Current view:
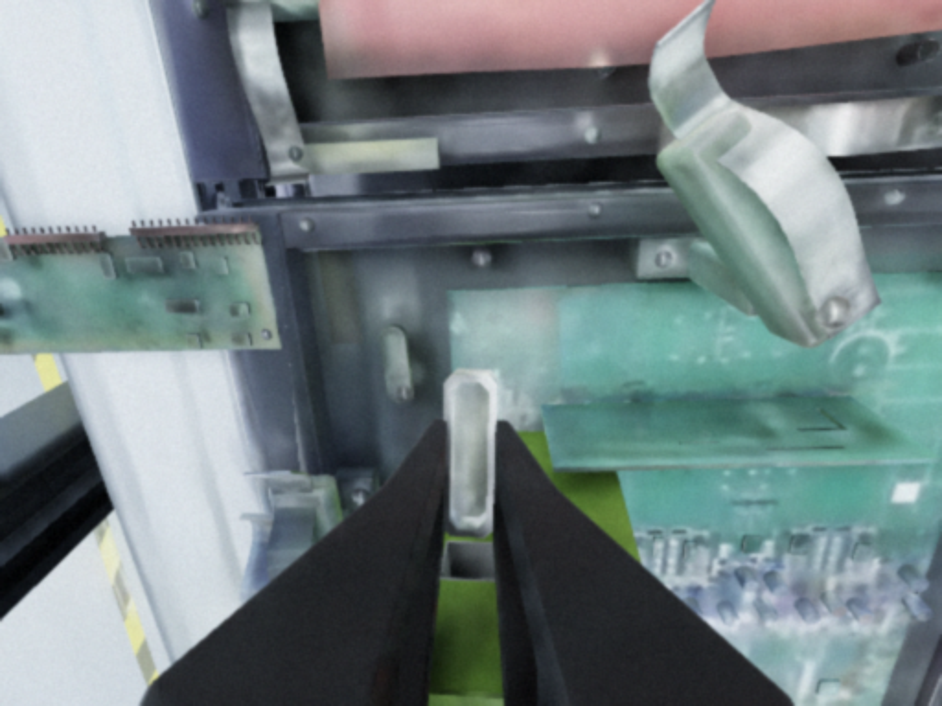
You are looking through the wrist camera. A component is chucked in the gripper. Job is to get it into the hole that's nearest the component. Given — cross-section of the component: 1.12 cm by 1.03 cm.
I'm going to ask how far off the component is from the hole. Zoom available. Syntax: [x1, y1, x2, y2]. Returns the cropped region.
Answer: [320, 280, 690, 650]
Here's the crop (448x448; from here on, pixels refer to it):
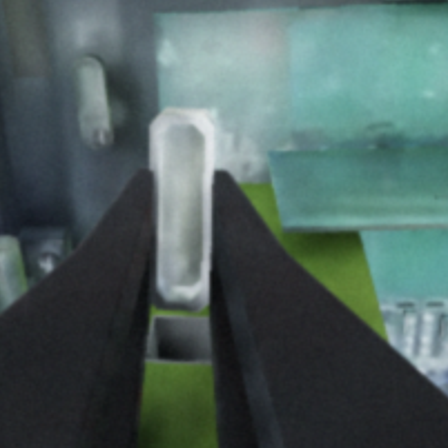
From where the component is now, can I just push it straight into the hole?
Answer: Not yet. Tilt the component's back end 4° left and 15° toward the camera, pivoting on its leading end. Shift the component 2.7 mm away from the camera. Then push it straight in.
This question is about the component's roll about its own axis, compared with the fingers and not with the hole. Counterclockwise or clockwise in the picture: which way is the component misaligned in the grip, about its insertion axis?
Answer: clockwise
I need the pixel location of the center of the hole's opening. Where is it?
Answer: [182, 338]
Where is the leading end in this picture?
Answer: [180, 298]
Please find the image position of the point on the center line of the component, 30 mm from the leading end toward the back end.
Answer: [183, 141]
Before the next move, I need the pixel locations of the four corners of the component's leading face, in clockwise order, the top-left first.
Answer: [156, 285], [209, 288], [207, 312], [149, 309]
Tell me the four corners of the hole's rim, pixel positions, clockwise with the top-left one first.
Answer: [155, 317], [215, 319], [212, 362], [146, 359]
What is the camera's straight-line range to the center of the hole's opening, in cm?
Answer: 13.5 cm
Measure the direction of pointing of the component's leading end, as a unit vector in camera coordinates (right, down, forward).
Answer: [-0.02, 0.99, 0.11]
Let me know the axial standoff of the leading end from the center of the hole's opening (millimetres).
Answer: 12.1 mm
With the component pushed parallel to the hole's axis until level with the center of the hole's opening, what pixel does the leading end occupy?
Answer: [183, 348]
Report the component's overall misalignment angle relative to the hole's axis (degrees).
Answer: 16°
